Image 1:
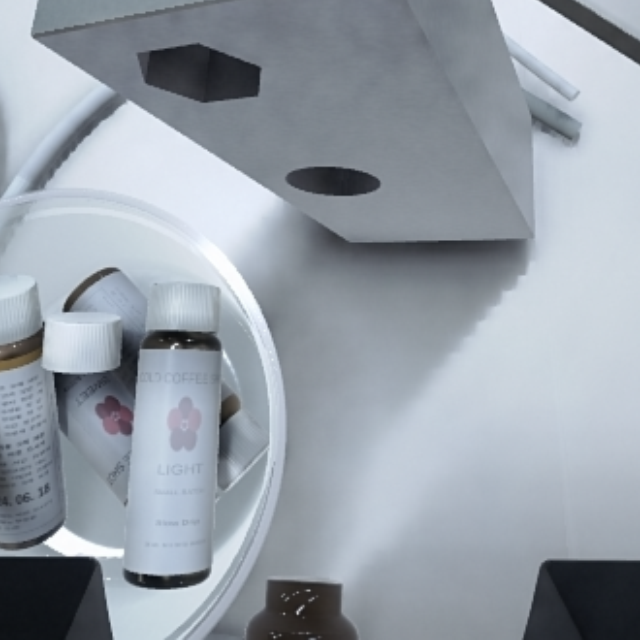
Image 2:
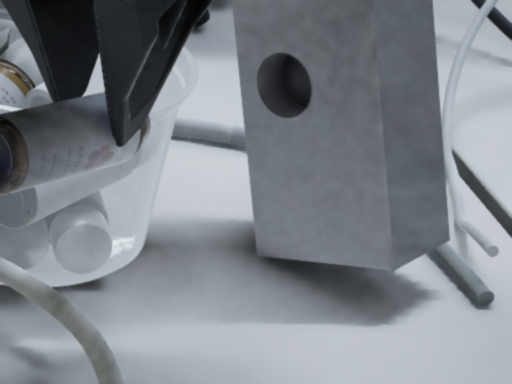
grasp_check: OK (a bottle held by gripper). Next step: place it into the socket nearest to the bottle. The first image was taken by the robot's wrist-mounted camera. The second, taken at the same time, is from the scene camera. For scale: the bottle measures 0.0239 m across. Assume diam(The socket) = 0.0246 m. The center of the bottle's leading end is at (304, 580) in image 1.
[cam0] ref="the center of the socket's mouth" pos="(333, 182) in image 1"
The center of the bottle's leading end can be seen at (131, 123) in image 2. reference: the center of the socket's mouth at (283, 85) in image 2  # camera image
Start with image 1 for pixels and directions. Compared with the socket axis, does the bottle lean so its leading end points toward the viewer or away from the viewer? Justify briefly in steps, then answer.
If it were straight, the bottle would be seen about 102° from end-on
It's seen about 97° from end-on
Its back end leans 102 - 97 = 5° toward the viewer, so its leading end points away from the viewer
So: Away
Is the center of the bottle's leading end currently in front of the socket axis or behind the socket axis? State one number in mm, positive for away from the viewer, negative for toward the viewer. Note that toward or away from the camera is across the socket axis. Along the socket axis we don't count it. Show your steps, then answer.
Image 1: leading end at (304, 580), socket at (333, 182)
Image 2: leading end at (131, 123), socket at (283, 85)
Let g be the gap along the axis, d the offset away from image 1's camera, and s the offset to the right in image 1
s ≈ -0.6 mm
In image 1 it looks 83.9 mm out along the axis: 0.95 g + 0.3 d = 83.9
In image 2 it looks -5.1 mm across the axis (down is positive): 0.76 d + 0.65 s = -5.1
Solving: g = 90.3 mm, d = -6.2 mm
So: -6.2
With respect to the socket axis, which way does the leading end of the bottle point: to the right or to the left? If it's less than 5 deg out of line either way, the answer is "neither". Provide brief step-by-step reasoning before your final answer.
Leading end at (304, 580)
10 mm back along its center line: (301, 636)
If it were straight, that would be at (300, 635)
The difference has a component of 1.1 px to the right
At about 4.89 px/mm, that's 1.1 / 4.89 = 0.2 mm
Its back end leans asin(0.2 / 10) = 1° that way, so its leading end points to the left
So: neither
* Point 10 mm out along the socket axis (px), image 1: (330, 219)
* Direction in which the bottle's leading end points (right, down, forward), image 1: [0.06, -0.92, 0.39]
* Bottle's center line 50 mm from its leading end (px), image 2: (33, 146)
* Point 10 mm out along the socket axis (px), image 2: (268, 91)
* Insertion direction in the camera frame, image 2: [0.58, -0.25, 0.77]
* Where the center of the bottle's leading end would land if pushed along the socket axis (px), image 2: (286, 69)
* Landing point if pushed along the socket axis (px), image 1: (331, 174)
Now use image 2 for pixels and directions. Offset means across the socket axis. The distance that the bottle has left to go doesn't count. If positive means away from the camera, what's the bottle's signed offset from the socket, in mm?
-3.6 mm
